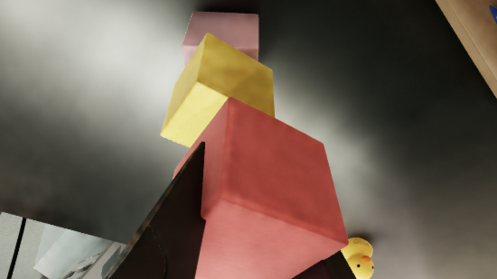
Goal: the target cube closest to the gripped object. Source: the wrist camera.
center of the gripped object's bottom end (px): (247, 155)
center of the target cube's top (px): (216, 129)
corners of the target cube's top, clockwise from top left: (196, 81), (276, 121), (231, 165), (158, 136)
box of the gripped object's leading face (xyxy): [174, 92, 325, 200]
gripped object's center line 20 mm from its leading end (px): (247, 206)
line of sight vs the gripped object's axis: 46°
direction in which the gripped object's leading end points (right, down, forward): [-0.03, -0.65, 0.76]
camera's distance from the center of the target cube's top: 12.8 cm
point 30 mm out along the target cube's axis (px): (208, 193)

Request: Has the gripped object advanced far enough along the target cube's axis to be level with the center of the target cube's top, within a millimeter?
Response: no
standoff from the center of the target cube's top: 22.9 mm
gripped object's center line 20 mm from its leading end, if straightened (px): (246, 210)
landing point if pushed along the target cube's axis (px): (248, 108)

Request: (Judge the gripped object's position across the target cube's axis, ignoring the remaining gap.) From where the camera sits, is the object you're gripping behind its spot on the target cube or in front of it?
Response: In front

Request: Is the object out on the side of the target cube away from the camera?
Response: No

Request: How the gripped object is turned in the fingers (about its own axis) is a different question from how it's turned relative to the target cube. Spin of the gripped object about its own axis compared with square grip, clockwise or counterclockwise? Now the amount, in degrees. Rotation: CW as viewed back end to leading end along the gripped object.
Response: 0°

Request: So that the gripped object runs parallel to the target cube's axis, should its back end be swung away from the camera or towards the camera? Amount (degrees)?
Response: 5° away

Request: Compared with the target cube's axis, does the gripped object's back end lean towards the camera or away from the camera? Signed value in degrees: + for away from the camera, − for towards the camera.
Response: -5

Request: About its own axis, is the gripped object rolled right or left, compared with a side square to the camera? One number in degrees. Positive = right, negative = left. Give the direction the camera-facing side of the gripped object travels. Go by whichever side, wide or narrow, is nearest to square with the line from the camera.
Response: 32
